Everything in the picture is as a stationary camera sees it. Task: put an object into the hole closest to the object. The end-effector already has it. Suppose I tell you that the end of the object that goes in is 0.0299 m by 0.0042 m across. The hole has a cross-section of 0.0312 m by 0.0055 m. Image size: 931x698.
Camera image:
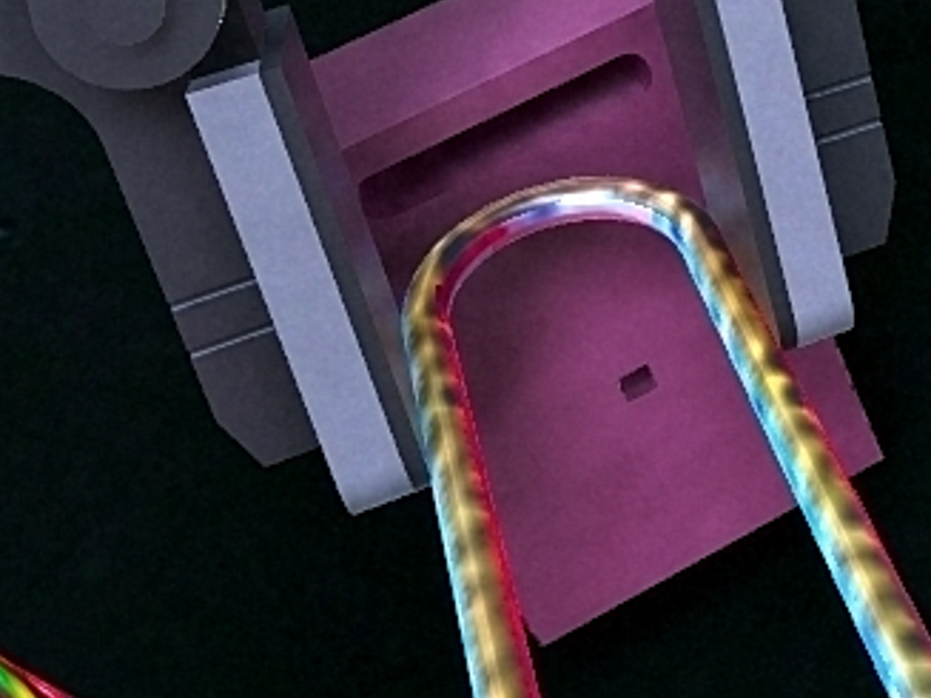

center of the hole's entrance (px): (507, 136)
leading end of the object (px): (530, 196)
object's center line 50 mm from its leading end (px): (685, 575)
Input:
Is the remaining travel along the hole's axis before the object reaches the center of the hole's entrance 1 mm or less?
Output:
no
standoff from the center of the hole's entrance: 3 mm
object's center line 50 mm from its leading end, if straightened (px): (677, 558)
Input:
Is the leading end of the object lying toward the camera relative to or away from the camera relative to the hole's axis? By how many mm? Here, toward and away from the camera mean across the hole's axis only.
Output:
away, 5 mm
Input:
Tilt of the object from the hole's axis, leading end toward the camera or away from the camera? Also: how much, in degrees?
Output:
toward, 2 degrees
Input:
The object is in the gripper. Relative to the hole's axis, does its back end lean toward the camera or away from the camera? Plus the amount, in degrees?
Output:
away, 2 degrees
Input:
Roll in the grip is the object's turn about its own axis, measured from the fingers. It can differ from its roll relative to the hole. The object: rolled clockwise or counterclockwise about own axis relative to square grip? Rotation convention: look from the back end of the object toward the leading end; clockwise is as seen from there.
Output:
clockwise
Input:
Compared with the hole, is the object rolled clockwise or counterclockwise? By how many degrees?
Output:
clockwise, 10 degrees
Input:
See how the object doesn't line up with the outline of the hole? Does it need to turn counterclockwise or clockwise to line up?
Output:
counterclockwise
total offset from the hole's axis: 5 mm
